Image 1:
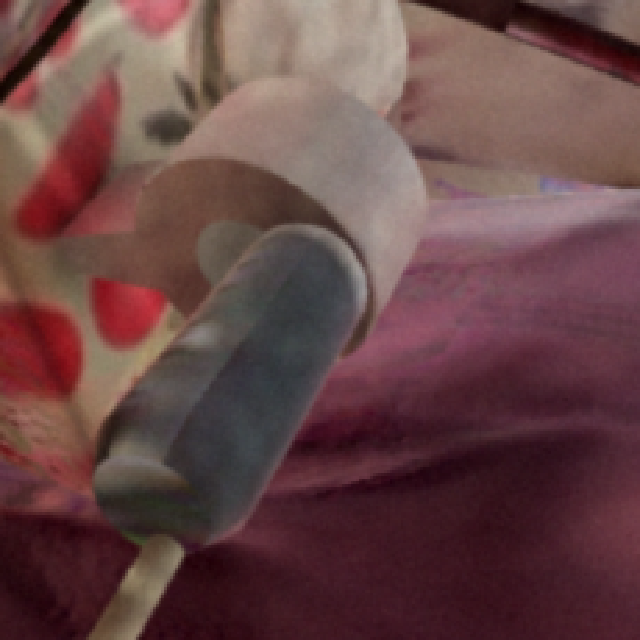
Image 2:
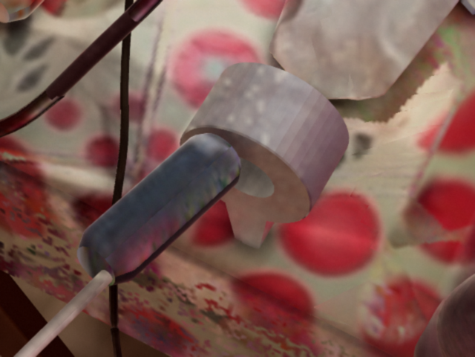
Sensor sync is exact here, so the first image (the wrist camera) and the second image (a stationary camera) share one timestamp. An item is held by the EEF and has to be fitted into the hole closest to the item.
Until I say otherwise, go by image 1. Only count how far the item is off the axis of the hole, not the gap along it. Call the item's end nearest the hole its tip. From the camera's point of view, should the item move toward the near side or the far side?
Toward the far side.

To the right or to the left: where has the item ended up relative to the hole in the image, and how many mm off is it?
To the right, 9.7 mm

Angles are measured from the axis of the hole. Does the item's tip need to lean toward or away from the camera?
It needs to lean toward the camera.

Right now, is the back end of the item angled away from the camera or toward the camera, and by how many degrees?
Toward the camera, 14 degrees
